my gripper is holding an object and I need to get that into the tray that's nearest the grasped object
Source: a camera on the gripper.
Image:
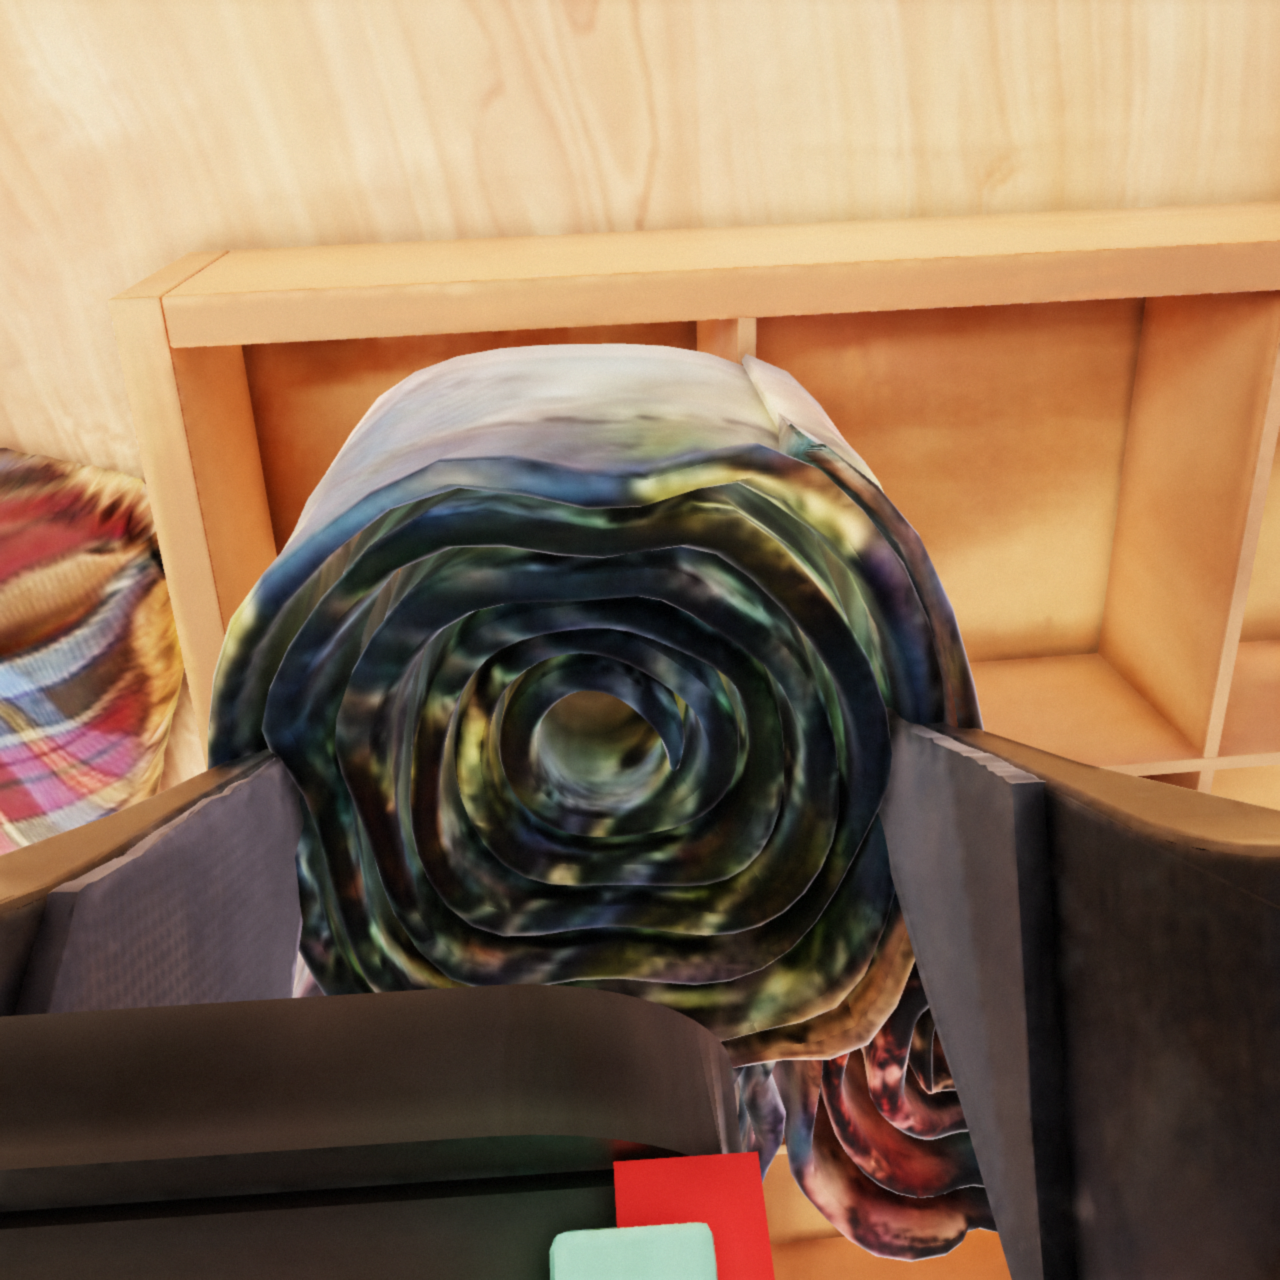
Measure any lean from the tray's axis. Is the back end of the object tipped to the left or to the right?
left
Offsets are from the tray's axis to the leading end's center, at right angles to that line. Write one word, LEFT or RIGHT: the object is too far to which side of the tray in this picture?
RIGHT
